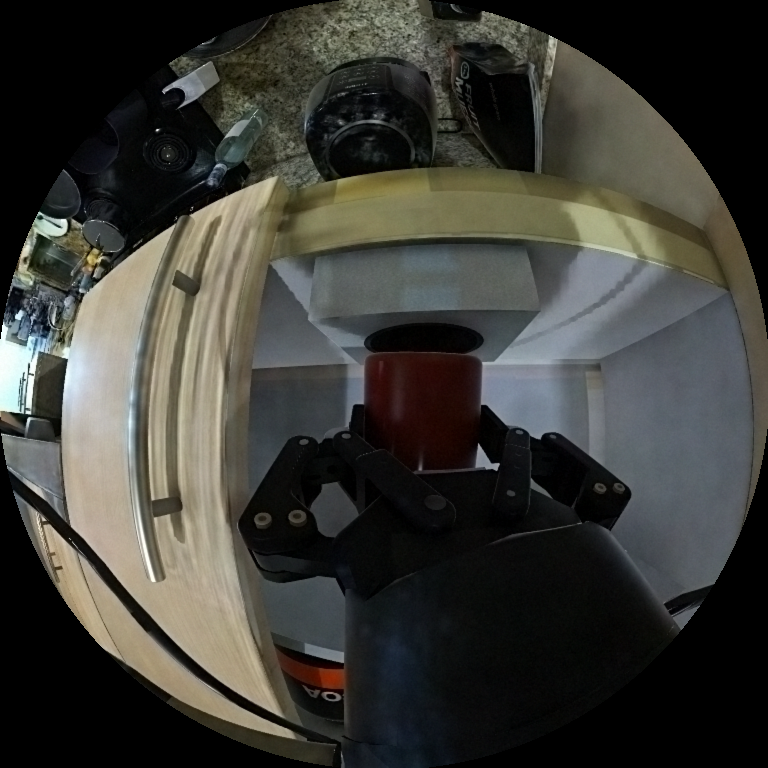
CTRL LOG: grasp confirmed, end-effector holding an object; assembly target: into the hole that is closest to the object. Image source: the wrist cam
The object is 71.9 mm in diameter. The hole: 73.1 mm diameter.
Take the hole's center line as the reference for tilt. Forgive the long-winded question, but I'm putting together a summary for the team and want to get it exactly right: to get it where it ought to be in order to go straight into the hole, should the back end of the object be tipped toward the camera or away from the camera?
Toward
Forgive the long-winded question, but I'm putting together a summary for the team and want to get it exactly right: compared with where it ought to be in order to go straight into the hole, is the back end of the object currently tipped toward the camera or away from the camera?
Away
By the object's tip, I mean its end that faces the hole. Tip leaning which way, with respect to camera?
Toward the camera.
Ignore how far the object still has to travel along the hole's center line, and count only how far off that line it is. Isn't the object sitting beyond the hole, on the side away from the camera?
No
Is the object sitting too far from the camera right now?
No
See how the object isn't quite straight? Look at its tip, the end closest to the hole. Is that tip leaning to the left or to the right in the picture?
Right
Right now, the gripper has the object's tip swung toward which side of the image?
Right
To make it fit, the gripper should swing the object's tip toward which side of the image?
Left
